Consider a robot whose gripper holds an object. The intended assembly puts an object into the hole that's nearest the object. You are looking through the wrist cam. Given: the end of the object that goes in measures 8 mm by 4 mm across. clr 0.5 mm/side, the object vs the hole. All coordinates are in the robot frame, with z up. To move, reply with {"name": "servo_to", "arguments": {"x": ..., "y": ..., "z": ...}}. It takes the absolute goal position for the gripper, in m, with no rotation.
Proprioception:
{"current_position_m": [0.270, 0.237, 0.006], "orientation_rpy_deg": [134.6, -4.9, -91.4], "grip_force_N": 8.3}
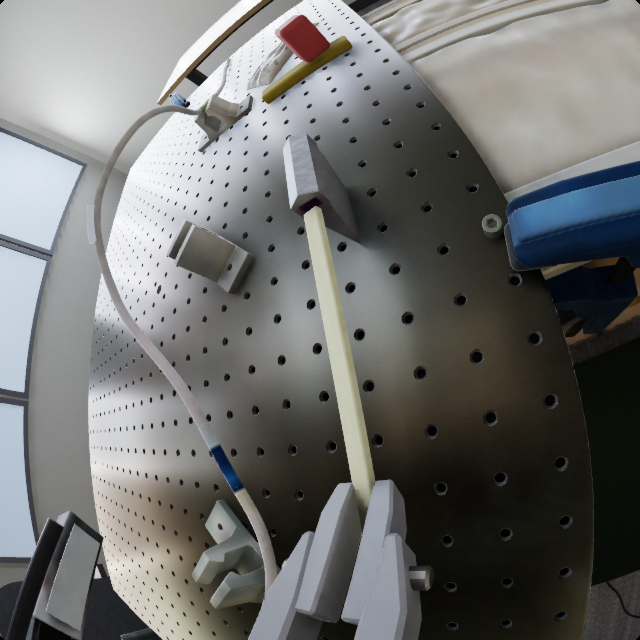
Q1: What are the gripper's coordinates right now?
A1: [0.270, 0.237, 0.006]
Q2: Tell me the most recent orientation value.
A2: [134.6, -4.9, -91.4]
